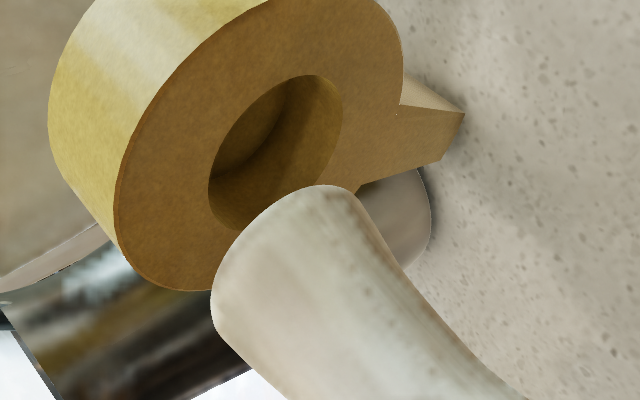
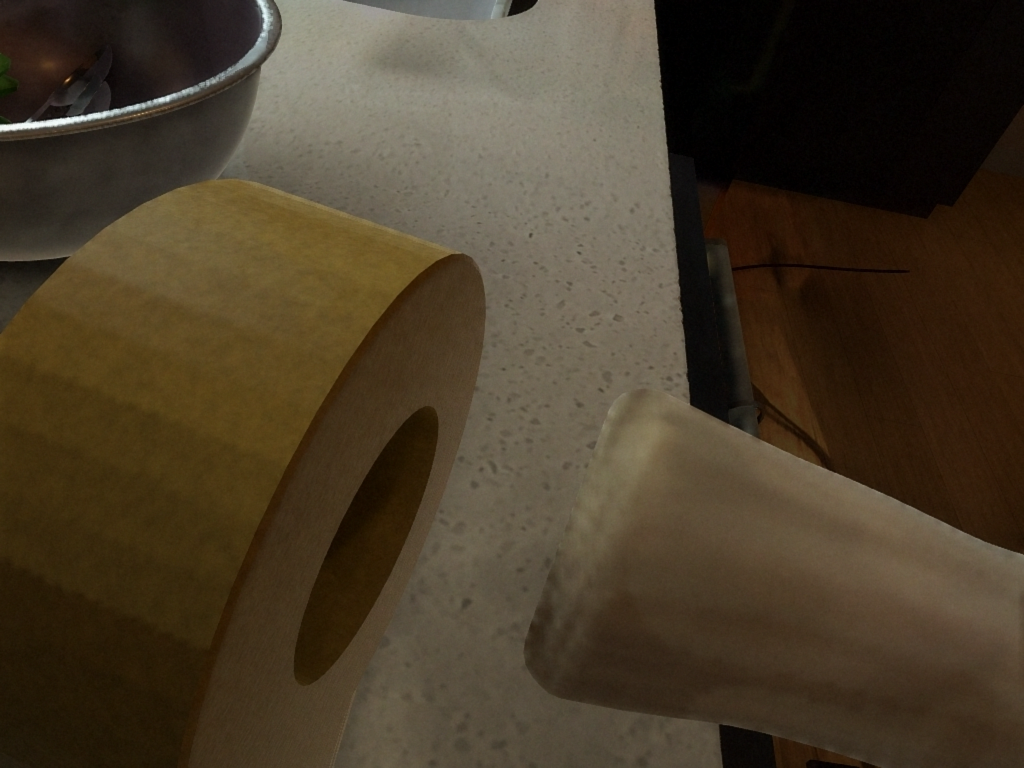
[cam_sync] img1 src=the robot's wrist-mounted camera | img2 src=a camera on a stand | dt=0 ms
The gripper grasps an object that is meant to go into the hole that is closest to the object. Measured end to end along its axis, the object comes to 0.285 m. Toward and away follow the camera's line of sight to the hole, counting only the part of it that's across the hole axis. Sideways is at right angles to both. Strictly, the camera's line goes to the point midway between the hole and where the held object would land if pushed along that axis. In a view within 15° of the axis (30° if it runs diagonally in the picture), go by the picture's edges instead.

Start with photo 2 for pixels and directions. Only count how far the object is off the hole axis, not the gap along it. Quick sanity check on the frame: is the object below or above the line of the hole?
Above
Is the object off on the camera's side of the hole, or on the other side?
the camera's side
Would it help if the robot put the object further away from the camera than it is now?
Yes
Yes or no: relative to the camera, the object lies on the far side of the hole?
No
